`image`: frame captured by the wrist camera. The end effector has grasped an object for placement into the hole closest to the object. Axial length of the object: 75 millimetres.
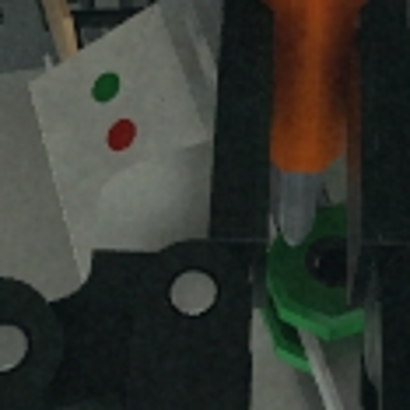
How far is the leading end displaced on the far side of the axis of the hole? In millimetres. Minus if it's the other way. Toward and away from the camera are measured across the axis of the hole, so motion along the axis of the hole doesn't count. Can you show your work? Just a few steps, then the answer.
Leading end at [294, 238], hole at [333, 261]
Gap along the axis ≈ 12.4 mm
Pushed straight in, it lands at [290, 270]
Its miss has a component of 16.0 px closer to the camera
Scale that way ≈ 4.92 px/mm
Offset = 16.0 / 4.92 = 3.3 mm
So: -3.3

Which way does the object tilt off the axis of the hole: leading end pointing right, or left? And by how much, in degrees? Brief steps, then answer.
Leading end at [294, 238]
50 mm back along its center line: [307, 68]
If it were straight, that would be at [315, 69]
The difference has a component of 8.2 px left
At about 7.3 px/mm, that's 8.2 / 7.3 = 1.1 mm
Its back end leans asin(1.1 / 50) = 1° that way, so its leading end points right
So: Right, 1°

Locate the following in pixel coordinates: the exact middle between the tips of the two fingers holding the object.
[312, 17]

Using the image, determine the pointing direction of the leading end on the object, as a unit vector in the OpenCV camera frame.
[-0.03, 0.57, 0.82]

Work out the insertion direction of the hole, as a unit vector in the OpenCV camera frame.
[-0.05, 0.57, 0.82]
